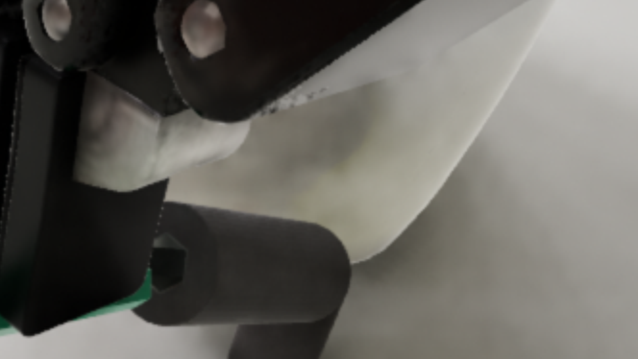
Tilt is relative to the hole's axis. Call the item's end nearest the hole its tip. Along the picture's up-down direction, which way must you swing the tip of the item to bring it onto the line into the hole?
Downward
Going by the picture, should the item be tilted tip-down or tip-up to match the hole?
tip-down
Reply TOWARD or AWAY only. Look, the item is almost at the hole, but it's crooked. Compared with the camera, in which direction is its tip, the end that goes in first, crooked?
TOWARD
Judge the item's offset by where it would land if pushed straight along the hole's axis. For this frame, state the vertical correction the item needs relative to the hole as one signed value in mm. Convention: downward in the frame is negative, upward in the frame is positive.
+2.9 mm
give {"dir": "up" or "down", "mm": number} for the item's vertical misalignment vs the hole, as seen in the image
{"dir": "down", "mm": 2.9}
